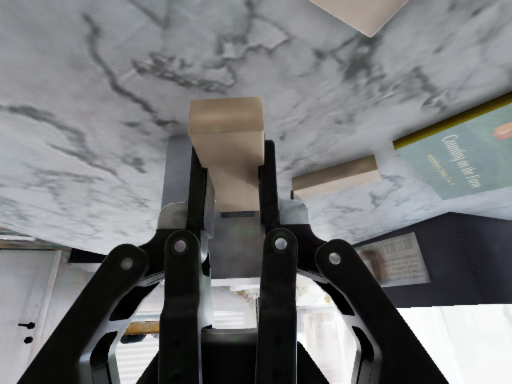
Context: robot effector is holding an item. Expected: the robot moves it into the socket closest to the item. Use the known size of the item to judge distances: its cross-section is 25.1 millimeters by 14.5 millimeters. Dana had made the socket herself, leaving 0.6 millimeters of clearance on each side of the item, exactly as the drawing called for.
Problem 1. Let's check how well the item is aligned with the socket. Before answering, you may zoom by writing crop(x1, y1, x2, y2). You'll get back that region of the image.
crop(170, 100, 350, 280)
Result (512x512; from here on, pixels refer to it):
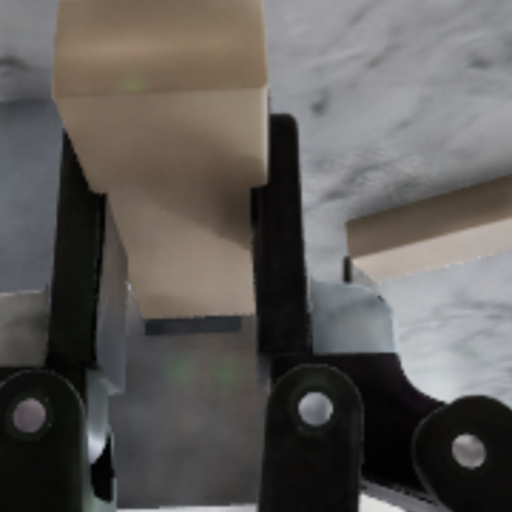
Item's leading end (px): [204, 284]
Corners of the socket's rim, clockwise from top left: [122, 270], [239, 265], [241, 331], [120, 337]
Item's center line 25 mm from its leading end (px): [194, 229]
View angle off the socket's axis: 22°
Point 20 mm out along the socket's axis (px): [170, 264]
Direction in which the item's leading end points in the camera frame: [0.02, 0.41, 0.91]
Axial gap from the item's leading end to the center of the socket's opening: 14.3 mm
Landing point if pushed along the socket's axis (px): [208, 308]
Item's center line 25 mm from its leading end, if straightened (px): [193, 229]
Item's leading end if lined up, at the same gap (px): [173, 275]
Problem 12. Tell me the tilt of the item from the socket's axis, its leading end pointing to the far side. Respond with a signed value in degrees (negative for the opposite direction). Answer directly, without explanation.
0
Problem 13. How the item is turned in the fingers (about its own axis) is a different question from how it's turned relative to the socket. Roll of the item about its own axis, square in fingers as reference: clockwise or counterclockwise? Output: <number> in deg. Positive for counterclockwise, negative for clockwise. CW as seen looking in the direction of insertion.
2
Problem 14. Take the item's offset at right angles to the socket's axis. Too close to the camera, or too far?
Too close.
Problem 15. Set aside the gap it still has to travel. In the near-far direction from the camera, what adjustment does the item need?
Move it farther from the camera.
